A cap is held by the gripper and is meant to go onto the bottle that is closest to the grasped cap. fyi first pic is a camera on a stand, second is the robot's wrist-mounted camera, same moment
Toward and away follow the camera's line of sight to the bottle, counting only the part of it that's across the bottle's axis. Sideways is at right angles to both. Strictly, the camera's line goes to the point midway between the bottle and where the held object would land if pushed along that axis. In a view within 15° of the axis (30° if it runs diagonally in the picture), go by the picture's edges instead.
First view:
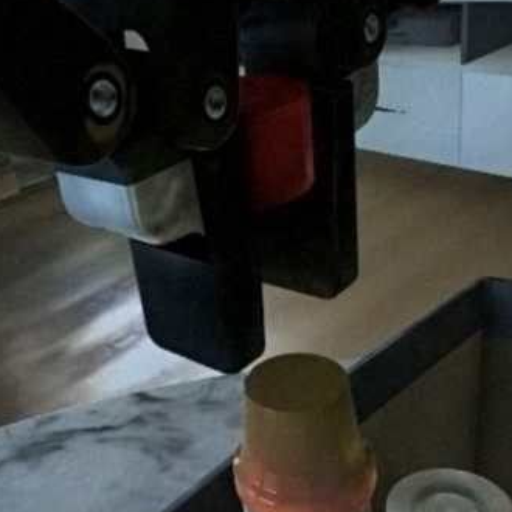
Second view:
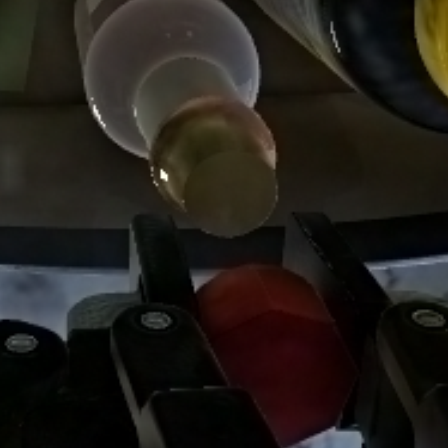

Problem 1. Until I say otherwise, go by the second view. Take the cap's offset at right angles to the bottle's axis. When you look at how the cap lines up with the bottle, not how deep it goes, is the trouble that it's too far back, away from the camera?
Yes
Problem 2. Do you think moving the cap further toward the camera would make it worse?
No
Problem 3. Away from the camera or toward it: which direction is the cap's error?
Away from the camera.
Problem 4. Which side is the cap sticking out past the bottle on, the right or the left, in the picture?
left
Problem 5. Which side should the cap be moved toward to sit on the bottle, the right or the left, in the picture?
right
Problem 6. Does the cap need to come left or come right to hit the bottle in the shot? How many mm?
Right, 6.2 mm
